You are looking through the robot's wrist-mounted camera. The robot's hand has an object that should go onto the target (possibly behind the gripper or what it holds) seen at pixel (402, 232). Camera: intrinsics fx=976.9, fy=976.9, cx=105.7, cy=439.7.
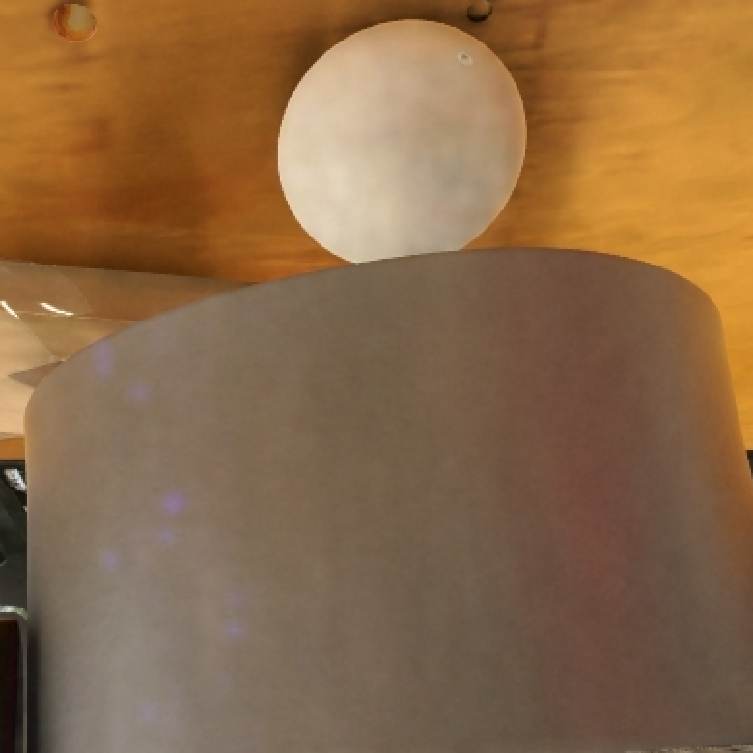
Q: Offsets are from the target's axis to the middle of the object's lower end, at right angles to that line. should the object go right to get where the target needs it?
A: yes

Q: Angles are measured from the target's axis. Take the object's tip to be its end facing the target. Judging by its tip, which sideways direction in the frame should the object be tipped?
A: Right

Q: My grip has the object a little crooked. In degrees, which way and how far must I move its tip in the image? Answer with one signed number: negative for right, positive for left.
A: -6°

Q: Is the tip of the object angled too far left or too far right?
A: Too far left

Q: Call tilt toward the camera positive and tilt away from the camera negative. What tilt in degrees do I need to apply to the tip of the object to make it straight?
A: -15°

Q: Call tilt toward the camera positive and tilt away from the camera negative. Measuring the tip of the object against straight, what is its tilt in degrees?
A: +15°

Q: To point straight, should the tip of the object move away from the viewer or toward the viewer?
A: away
